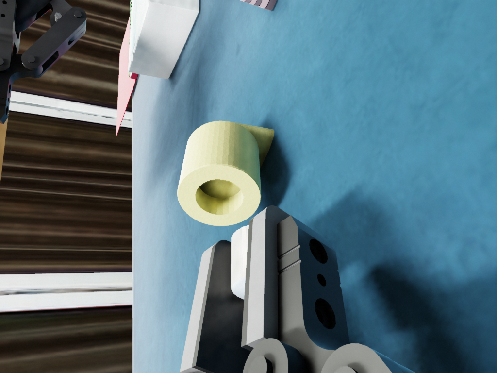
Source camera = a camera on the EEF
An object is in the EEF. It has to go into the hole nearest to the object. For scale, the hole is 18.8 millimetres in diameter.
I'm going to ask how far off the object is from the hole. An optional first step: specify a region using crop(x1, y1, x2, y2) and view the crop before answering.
crop(180, 90, 390, 300)
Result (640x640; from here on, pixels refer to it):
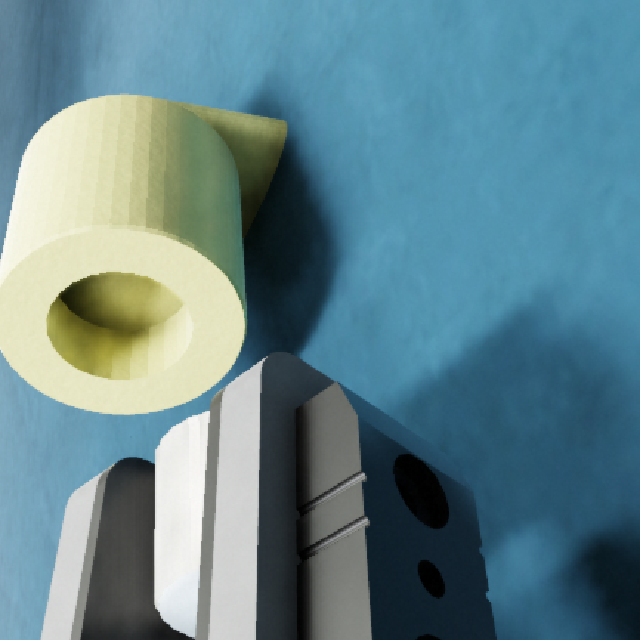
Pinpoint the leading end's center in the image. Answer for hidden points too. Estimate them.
(235, 454)
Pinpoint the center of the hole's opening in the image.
(119, 328)
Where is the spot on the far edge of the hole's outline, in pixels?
(120, 380)
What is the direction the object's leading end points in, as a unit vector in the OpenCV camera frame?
[-0.03, -0.73, 0.68]
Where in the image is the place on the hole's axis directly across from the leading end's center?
(104, 539)
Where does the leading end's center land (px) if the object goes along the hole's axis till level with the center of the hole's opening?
(227, 245)
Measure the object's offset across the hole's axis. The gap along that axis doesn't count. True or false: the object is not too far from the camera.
True
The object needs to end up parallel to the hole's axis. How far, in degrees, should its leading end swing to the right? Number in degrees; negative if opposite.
1
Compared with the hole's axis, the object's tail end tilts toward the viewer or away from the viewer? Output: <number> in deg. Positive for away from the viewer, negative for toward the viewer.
6
